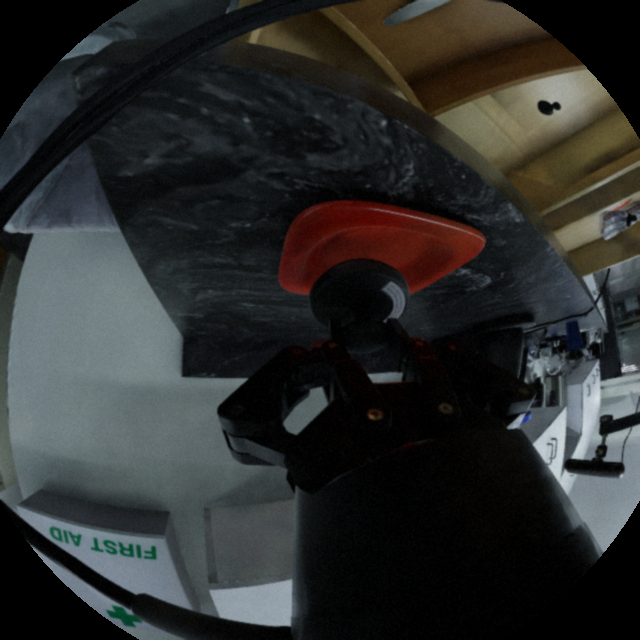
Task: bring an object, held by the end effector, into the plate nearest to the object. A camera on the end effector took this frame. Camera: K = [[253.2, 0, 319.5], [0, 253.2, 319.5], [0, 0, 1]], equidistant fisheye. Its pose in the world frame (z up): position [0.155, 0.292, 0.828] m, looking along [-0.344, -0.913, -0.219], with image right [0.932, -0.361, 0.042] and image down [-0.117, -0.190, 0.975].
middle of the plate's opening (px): (375, 270)
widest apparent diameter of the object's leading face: 86 px
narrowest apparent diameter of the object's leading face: 60 px
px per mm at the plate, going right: 1.2
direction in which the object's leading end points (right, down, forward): [-0.01, -0.79, 0.61]
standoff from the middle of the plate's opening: 20 mm
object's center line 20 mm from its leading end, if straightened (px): (360, 317)
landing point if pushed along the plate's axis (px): (356, 268)
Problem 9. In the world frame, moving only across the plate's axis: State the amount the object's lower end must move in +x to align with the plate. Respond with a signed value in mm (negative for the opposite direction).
+14
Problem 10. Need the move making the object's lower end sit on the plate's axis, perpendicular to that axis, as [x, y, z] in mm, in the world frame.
[13.8, -9.6, 0.0]
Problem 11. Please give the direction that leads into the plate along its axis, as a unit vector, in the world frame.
[0.00, 0.00, -1.00]
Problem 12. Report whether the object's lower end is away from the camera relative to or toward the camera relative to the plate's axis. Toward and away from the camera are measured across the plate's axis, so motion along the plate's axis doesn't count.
toward
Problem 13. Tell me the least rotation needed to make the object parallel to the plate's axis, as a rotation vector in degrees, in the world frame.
[24, -7, 0]
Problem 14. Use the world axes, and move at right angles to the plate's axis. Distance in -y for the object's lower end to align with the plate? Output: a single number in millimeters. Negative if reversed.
+10
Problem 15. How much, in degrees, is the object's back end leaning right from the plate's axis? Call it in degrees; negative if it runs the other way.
+4
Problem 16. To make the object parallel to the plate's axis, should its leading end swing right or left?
right
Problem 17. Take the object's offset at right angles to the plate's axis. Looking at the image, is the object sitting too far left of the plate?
Yes
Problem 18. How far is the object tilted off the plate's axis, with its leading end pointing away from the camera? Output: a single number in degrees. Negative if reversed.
+25
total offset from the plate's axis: 17 mm
